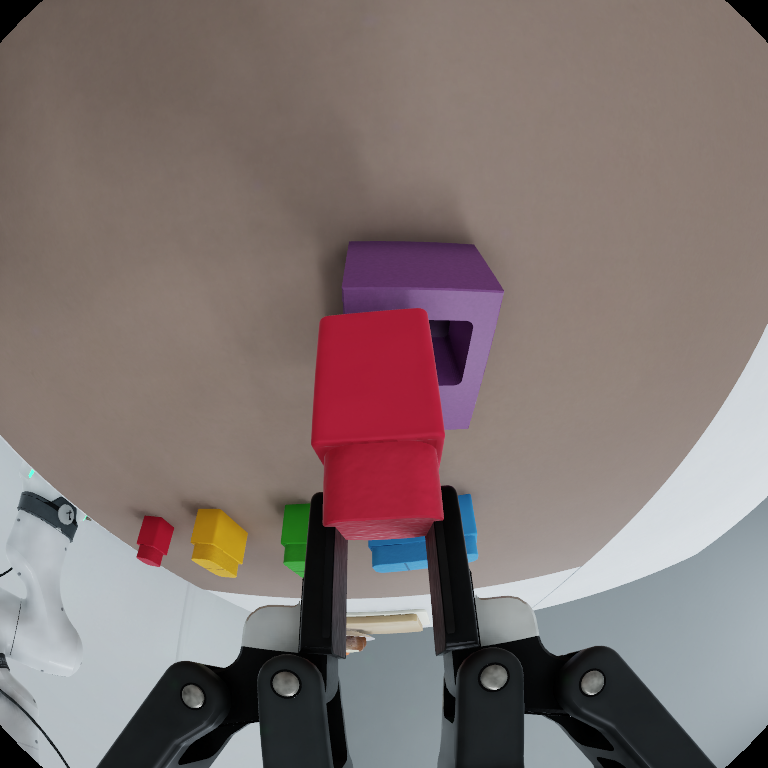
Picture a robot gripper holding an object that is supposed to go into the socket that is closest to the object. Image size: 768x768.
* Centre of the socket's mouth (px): (426, 355)
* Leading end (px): (377, 346)
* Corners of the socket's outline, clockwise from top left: (385, 319), (474, 320), (460, 385), (384, 386)
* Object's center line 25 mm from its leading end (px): (380, 418)
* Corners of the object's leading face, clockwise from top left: (317, 315), (427, 306), (425, 372), (336, 379)
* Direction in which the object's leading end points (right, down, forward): [-0.04, -0.82, 0.57]
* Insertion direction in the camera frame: [-0.03, -0.69, 0.72]
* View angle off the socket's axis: 40°

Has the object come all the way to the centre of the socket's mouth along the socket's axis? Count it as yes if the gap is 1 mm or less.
No
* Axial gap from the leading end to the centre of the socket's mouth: 15.4 mm
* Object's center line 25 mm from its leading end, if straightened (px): (378, 406)
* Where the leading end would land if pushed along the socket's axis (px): (376, 319)

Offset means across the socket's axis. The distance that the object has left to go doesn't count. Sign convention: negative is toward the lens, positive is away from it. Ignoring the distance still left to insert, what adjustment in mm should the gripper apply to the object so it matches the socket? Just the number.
18.4

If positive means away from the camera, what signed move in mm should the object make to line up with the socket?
+18.4 mm

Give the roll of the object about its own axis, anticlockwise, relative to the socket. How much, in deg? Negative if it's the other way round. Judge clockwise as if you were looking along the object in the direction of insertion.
6

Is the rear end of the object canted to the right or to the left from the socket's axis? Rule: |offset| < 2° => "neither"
neither

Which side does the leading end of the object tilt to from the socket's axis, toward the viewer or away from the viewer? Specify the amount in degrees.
12° toward

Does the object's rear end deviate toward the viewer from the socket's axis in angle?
No
